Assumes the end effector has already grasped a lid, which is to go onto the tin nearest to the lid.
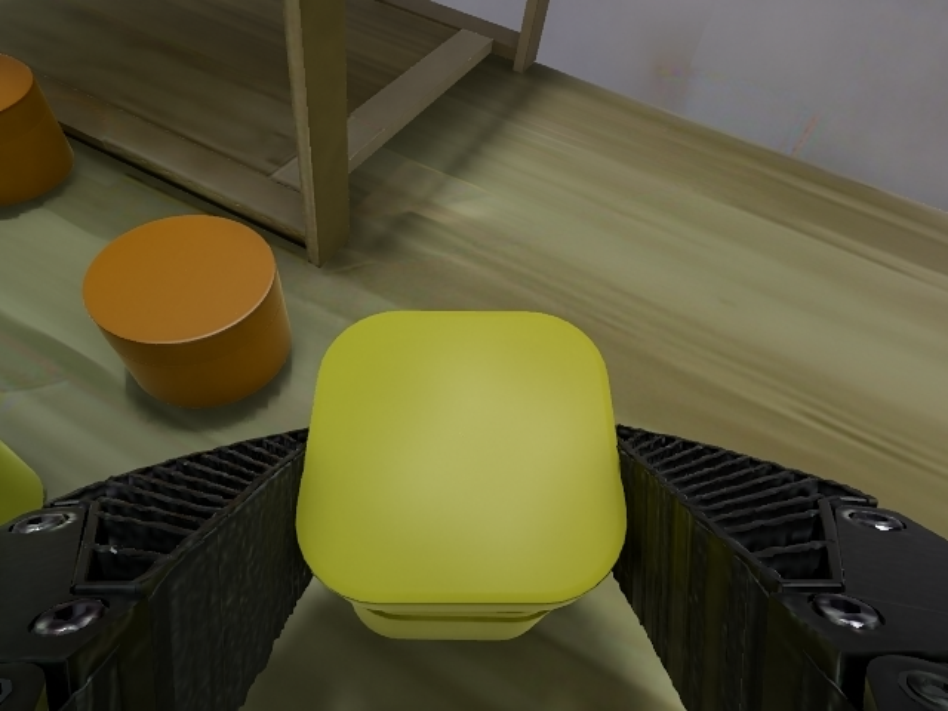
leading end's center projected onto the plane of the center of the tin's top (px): (451, 509)
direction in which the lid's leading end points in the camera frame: [-0.01, 0.50, 0.86]
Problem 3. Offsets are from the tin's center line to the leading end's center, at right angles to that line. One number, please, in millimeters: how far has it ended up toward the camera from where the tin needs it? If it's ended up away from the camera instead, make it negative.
+4.7 mm
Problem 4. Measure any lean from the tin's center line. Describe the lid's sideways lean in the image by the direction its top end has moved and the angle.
Left, 5°
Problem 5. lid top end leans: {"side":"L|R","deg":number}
{"side":"L","deg":5}
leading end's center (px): (463, 457)
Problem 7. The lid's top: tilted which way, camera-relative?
Toward the camera.
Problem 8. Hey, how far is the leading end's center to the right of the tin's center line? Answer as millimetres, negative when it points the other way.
-1.5
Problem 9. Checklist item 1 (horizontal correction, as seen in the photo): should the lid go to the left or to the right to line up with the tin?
Right
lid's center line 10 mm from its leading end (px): (462, 438)
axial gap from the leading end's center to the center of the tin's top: 28.5 mm
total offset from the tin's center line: 4.9 mm
